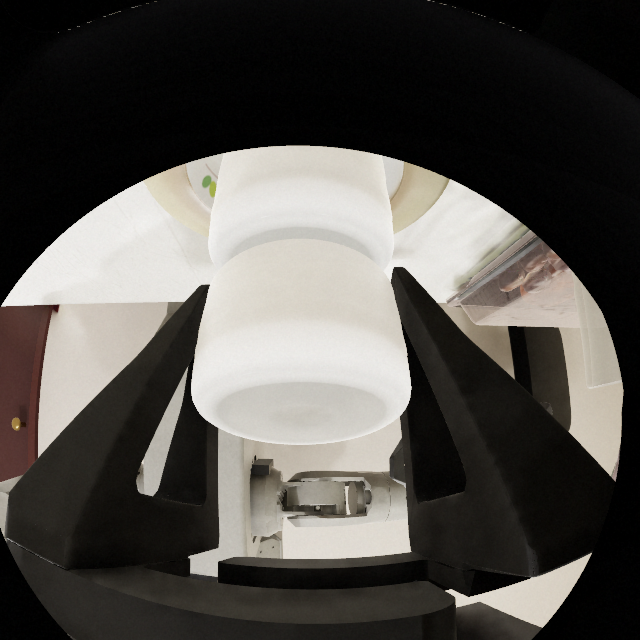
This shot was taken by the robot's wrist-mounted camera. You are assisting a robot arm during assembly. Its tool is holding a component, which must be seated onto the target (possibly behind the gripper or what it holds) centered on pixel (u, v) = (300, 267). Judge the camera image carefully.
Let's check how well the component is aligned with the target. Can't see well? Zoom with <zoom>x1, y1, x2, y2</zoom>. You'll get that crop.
<zoom>120, 150, 430, 460</zoom>
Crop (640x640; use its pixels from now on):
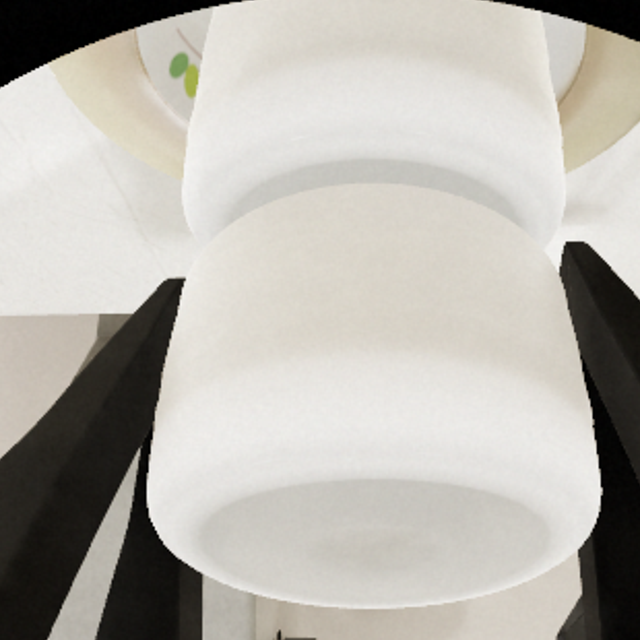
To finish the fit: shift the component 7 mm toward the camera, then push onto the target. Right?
Not yet. Tilt the component's back end 20 degrees away from the camera, pivoting on its leading end. Then make that move, and push it straight on.
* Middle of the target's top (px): (373, 241)
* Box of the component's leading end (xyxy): [181, 183, 566, 433]
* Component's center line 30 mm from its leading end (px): (374, 541)
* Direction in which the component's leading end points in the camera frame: [-0.04, -0.80, 0.60]
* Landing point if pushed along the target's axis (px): (373, 262)
